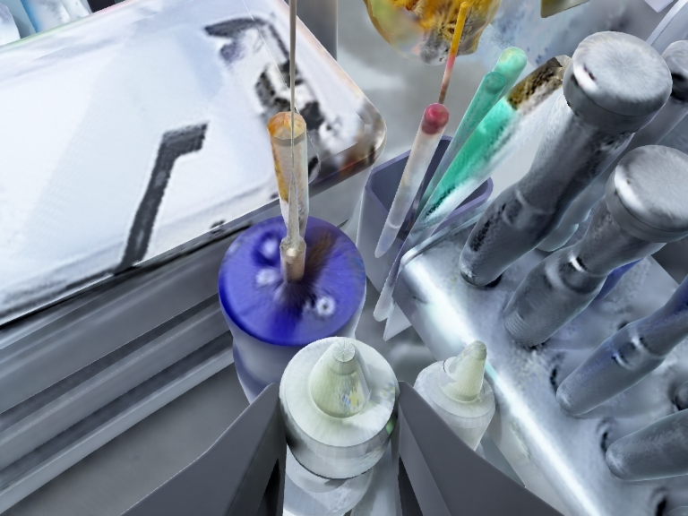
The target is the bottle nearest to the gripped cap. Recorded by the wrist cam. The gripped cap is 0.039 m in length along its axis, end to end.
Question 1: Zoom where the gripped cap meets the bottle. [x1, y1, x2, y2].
[190, 316, 390, 516]
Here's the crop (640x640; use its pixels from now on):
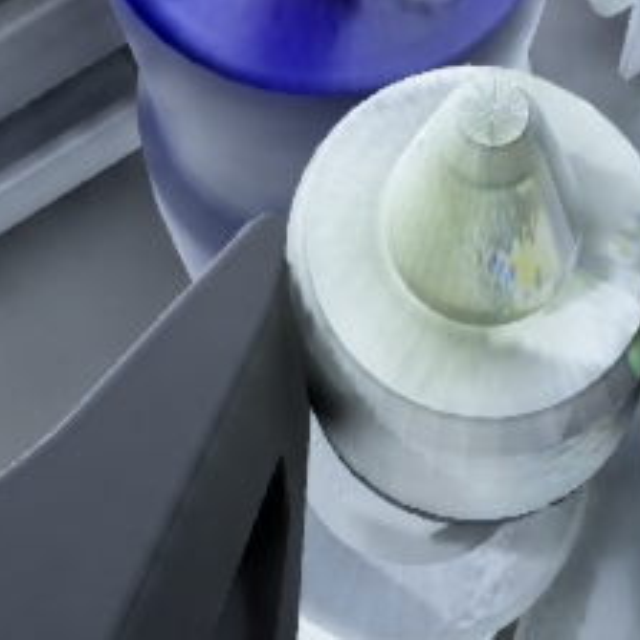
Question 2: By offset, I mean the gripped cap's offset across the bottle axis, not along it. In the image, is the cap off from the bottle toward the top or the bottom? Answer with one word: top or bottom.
bottom
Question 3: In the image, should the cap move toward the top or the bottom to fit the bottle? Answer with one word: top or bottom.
top
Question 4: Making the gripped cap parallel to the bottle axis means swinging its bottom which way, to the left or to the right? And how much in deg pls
1° left
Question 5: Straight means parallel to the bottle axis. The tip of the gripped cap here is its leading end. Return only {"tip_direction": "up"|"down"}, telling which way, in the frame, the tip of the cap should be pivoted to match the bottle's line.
{"tip_direction": "up"}
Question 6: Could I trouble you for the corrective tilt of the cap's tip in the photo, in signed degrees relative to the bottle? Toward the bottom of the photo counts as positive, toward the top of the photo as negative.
-7°
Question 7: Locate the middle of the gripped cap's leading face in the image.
(469, 349)
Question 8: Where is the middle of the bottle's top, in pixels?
(415, 401)
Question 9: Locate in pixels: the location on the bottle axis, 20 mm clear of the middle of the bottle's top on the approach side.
(414, 360)
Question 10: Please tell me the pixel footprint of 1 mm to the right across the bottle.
12.3
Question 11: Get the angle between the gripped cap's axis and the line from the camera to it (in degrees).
17
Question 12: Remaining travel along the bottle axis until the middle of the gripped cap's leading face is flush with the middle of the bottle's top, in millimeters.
Unclear when looking along the axis: about 20 to 37 mm. A side view would settle it.
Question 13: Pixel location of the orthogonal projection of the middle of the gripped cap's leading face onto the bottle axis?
(414, 334)
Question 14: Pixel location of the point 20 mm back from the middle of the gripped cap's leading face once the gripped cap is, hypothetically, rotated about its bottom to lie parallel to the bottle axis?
(478, 287)
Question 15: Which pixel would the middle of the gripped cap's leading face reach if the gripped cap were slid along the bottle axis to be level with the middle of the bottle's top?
(459, 414)
